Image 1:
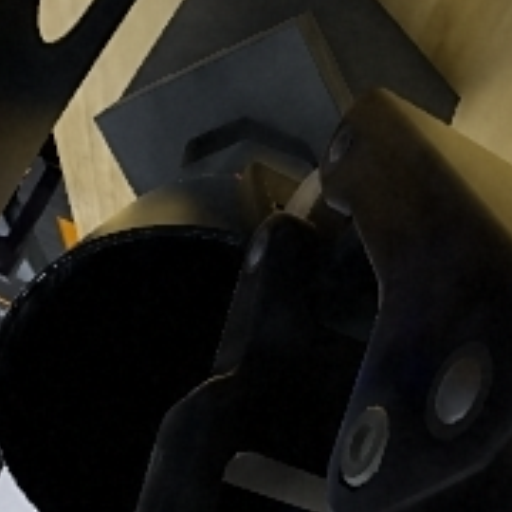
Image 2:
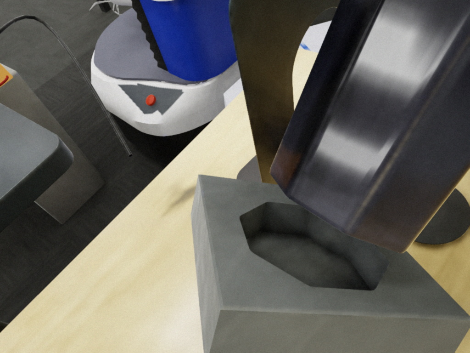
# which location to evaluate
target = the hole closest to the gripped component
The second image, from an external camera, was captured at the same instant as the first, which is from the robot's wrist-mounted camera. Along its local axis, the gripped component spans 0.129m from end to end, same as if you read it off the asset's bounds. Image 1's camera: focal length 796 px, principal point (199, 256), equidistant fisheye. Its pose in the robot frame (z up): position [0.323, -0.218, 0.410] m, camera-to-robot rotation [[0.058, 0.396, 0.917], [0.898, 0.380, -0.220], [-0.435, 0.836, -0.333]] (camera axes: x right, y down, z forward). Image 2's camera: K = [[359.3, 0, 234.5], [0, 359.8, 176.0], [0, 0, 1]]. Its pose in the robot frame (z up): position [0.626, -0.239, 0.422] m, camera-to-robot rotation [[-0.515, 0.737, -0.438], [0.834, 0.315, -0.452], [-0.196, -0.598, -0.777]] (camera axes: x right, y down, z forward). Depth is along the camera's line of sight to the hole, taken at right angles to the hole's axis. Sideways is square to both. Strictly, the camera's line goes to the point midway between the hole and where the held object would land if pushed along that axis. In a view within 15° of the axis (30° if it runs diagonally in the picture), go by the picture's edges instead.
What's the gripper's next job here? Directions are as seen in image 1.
Swing the gripped component's tail end 10 deg left and 9 deg down in the image, pivoting on its leading end. Move the gripped component 4.5 mm left and 1.1 mm up in the image. Then push it straight in.
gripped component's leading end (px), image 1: (251, 222)
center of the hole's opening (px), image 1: (251, 198)
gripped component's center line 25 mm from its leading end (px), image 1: (243, 247)
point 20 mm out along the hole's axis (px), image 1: (235, 222)
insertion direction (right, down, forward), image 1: [0.32, -0.45, 0.83]
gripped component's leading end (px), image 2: (337, 207)
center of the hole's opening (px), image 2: (312, 239)
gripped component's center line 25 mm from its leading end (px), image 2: (372, 146)
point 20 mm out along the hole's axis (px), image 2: (328, 193)
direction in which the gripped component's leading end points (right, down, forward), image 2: [-0.41, 0.87, 0.27]
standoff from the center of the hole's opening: 16.2 mm
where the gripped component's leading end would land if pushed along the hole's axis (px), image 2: (323, 244)
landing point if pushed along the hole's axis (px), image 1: (263, 203)
